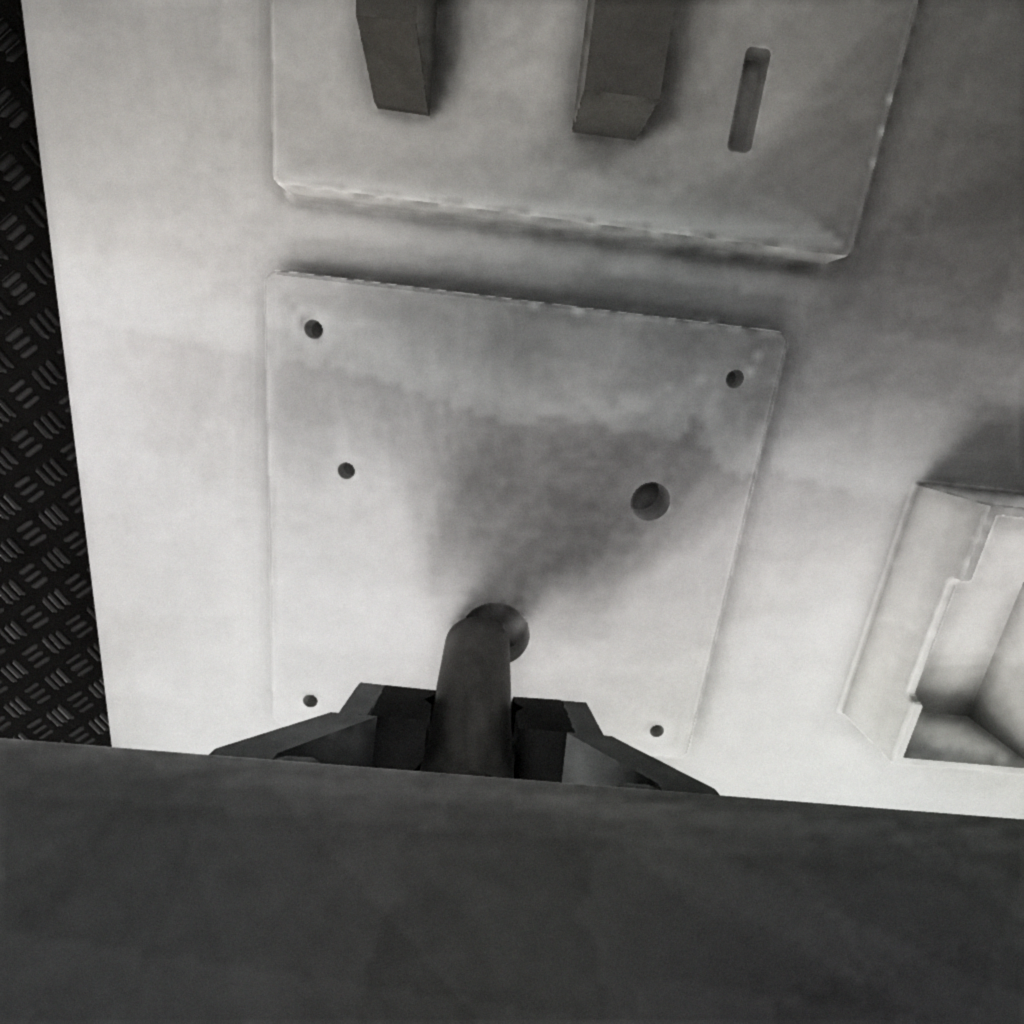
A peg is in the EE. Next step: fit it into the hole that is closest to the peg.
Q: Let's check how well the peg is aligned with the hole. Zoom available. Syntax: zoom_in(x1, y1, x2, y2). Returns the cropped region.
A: zoom_in(390, 480, 660, 750)
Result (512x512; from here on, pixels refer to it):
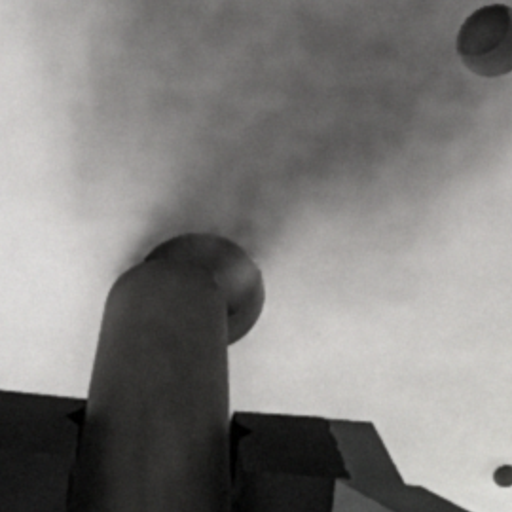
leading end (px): (165, 311)
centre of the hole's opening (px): (199, 294)
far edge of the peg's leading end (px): (162, 364)
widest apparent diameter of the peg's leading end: 122 px
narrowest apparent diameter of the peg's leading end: 107 px
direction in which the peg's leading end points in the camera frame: [-0.02, -0.29, 0.96]
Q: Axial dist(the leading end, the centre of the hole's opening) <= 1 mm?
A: yes
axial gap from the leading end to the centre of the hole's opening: 1 mm
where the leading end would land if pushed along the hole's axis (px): (165, 309)
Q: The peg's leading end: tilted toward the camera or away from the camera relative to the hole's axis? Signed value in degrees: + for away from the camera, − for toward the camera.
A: -1
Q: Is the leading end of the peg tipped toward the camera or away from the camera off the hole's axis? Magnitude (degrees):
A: toward, 1 deg
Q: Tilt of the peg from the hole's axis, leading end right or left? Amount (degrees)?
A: left, 1 deg
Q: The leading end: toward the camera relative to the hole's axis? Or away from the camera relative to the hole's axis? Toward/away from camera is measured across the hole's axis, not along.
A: away
